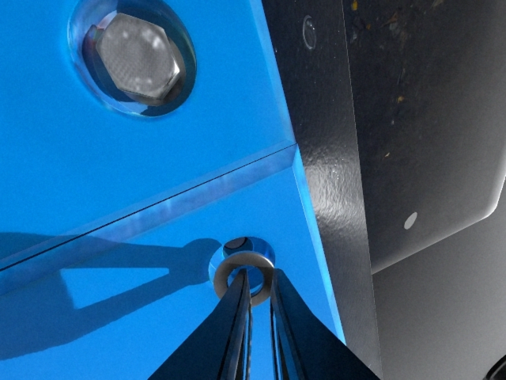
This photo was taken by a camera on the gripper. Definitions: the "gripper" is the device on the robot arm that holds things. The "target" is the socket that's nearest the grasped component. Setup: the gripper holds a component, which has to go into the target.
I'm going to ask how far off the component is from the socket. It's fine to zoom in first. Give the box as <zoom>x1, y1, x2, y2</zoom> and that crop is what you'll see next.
<zoom>170, 180, 310, 320</zoom>
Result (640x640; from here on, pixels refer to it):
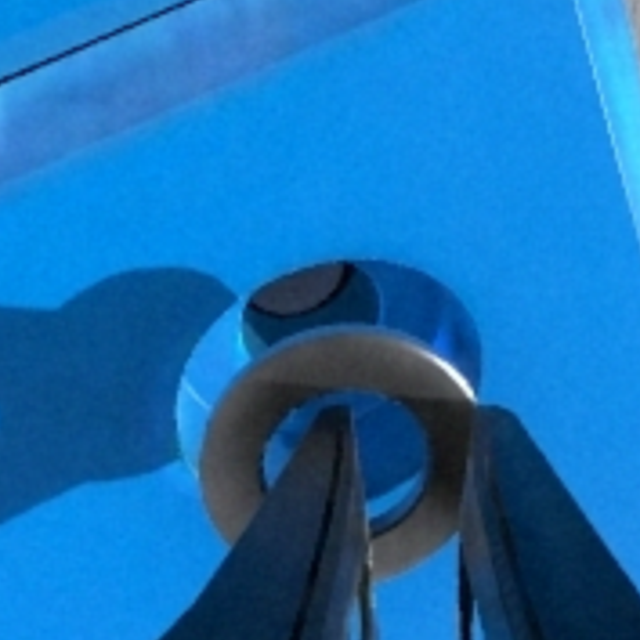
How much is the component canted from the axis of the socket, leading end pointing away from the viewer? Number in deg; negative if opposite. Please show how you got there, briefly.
If it were straight, the component would be seen about 47° from end-on
It's seen about 37° from end-on
Its tail end leans 47 - 37 = 10° toward the viewer, so its leading end points away from the viewer
Final answer: 10
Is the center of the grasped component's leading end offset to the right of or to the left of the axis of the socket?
left
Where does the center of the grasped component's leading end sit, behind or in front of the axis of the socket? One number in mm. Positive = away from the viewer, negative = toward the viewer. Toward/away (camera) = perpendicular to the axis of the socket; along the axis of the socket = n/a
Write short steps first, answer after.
Leading end at [344, 451], socket at [335, 394]
Gap along the axis ≈ 18.4 mm
Pushed straight in, it lands at [311, 339]
Its miss has a component of 59.5 px toward the viewer
Scale that way ≈ 6.19 px/mm
Offset = 59.5 / 6.19 = 9.6 mm
Final answer: -9.6
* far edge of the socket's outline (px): [367, 502]
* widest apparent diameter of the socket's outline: 313 px
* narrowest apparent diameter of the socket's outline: 237 px
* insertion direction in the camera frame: [-0.26, -0.34, 0.90]
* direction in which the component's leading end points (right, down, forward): [-0.11, -0.20, 0.97]
